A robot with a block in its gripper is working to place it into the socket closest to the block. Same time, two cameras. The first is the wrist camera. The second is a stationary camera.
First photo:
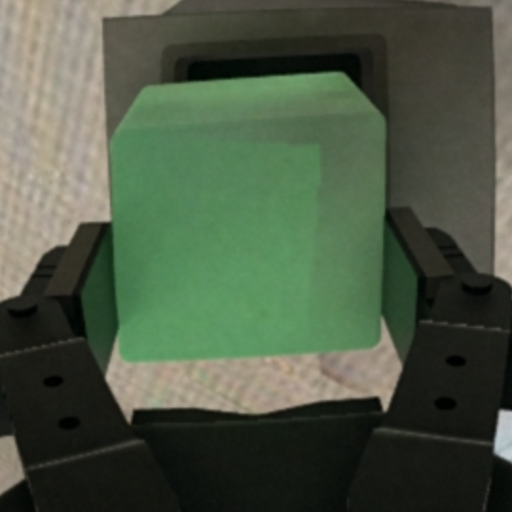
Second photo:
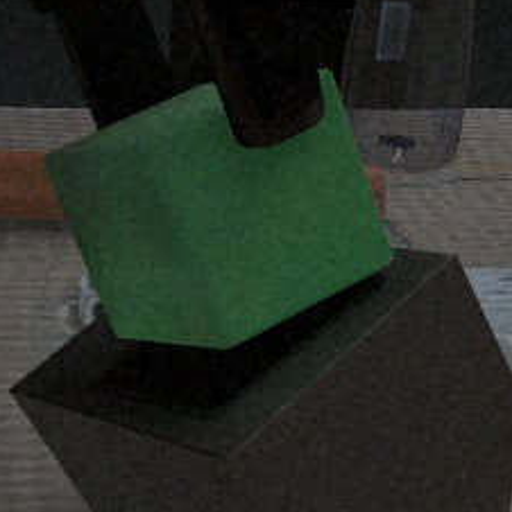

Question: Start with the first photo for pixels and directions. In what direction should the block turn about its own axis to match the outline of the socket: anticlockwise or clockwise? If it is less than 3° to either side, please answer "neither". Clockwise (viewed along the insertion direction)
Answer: neither
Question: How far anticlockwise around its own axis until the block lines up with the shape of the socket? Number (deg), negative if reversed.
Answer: -1
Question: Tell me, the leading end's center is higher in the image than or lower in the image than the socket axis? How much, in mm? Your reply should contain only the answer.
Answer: lower, 6 mm
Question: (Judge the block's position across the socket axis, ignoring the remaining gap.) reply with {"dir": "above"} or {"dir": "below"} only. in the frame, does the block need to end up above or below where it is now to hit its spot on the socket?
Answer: {"dir": "above"}
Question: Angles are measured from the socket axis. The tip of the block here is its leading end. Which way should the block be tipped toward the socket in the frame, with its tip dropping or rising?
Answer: dropping
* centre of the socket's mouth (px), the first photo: [269, 148]
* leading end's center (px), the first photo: [241, 174]
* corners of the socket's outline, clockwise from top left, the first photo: [162, 54], [372, 47], [376, 241], [170, 247]
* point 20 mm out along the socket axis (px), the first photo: [268, 154]
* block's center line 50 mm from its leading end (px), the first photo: [246, 250]
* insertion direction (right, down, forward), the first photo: [0.03, -0.10, 0.99]
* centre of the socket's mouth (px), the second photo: [231, 333]
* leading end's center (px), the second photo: [252, 301]
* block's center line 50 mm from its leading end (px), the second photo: [182, 112]
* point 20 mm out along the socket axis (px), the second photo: [195, 270]
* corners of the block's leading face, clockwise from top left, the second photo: [113, 339], [268, 256], [398, 261], [233, 354]
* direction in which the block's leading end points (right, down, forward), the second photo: [0.30, 0.88, 0.37]
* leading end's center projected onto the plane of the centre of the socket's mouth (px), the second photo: [265, 322]
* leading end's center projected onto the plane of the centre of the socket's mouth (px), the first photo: [242, 171]
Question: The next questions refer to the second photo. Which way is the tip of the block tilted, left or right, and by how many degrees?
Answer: Left, 9 degrees
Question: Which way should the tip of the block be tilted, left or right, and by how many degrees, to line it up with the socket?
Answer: Right, 9 degrees
